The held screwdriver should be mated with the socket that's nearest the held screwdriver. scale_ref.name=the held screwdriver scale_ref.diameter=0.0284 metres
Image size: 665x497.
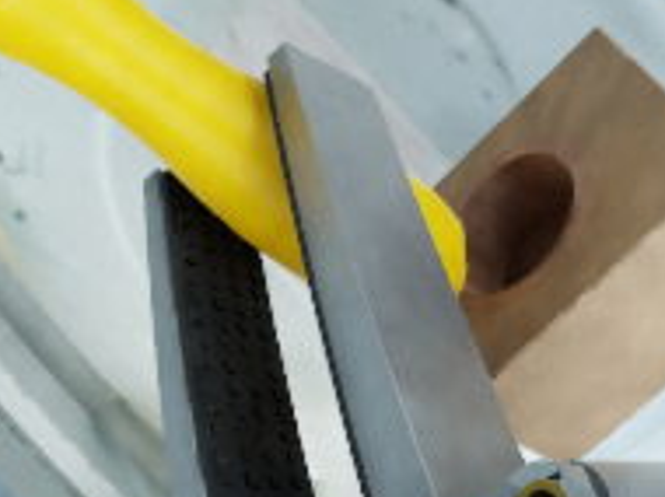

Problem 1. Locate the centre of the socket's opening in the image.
[508, 221]
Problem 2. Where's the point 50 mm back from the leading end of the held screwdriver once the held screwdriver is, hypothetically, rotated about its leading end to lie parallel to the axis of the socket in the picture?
[244, 152]
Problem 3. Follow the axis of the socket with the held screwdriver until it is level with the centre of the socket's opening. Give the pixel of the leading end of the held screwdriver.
[454, 293]
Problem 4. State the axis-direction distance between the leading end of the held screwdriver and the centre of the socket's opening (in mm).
4.2 mm
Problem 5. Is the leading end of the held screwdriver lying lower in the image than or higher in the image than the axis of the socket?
Lower
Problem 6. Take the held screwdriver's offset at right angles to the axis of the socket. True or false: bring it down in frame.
False
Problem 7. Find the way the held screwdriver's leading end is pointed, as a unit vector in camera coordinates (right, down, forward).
[0.68, 0.54, 0.50]
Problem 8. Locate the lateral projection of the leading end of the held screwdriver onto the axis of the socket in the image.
[494, 211]
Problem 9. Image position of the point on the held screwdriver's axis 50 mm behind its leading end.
[242, 149]
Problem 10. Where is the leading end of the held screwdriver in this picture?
[440, 284]
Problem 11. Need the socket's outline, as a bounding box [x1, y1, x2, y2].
[448, 152, 573, 294]
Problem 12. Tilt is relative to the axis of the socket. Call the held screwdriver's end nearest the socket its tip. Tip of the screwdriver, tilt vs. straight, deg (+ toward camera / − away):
2°
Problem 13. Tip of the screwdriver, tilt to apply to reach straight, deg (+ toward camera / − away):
-2°
